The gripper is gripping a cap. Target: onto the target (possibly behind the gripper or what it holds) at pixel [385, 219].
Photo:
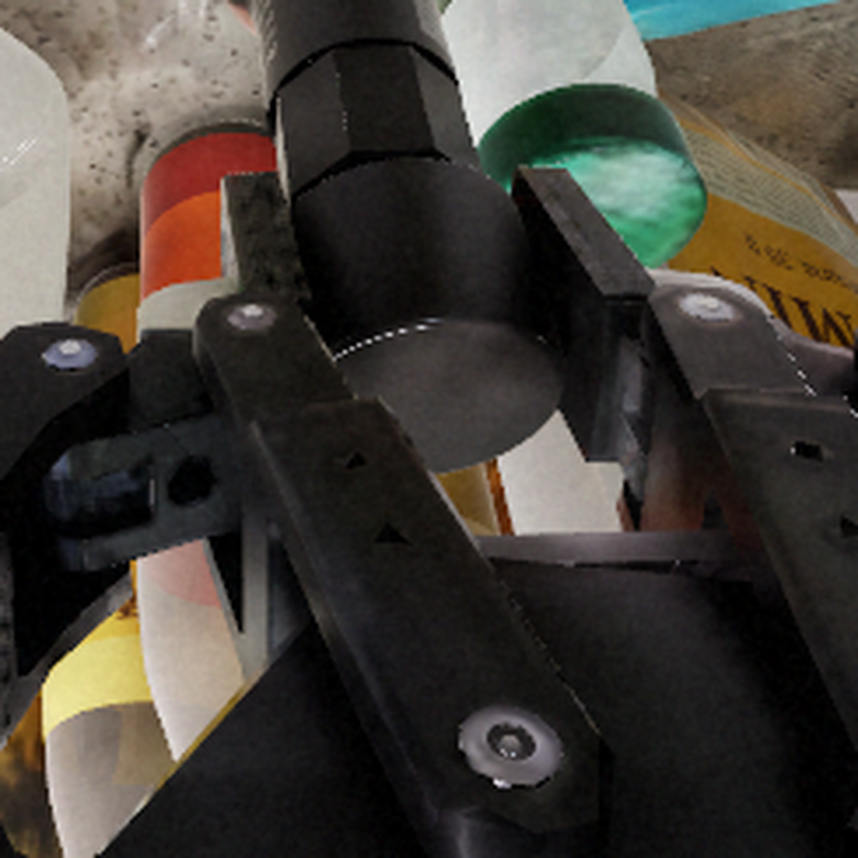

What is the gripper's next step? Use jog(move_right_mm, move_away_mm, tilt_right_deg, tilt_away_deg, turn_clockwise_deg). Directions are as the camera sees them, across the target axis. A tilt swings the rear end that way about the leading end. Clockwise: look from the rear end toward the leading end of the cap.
jog(-0.2, 1.8, -1, 0, 0)

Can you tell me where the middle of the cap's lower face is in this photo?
(392, 247)

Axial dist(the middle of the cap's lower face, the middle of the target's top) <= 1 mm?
No

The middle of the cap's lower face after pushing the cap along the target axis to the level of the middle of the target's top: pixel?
(384, 210)

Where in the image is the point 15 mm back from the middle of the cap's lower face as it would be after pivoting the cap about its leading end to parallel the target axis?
(410, 336)

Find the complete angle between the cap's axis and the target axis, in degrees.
1°
